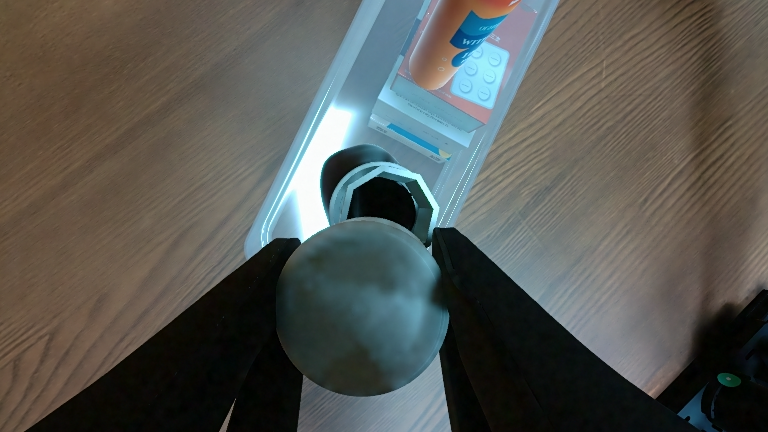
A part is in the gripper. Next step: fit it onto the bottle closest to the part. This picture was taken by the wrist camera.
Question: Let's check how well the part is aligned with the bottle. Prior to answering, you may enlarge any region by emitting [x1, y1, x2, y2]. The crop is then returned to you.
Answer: [160, 52, 540, 432]
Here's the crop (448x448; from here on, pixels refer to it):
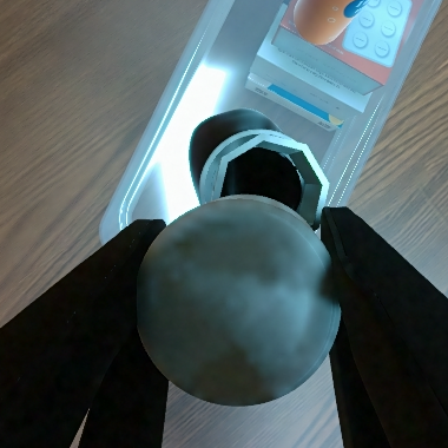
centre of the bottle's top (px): x=271, y=193
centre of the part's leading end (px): x=244, y=275
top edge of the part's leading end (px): x=244, y=194
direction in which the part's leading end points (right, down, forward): [0.02, -0.01, 1.00]
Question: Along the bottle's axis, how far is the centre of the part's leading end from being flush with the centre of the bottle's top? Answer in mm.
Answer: Can't tell exactly from nearly end-on: about 2 to 13 mm. A look from the side would settle it.
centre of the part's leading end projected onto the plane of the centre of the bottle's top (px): x=241, y=266
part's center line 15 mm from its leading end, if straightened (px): x=256, y=307
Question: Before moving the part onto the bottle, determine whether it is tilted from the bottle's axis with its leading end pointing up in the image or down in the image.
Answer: down
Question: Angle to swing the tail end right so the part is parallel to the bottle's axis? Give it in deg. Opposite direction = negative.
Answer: +10
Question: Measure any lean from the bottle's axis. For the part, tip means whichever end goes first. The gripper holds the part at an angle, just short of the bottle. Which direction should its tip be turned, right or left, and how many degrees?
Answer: Left, 10 degrees
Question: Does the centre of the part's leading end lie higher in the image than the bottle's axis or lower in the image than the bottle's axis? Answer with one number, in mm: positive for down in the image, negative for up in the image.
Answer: +14.6
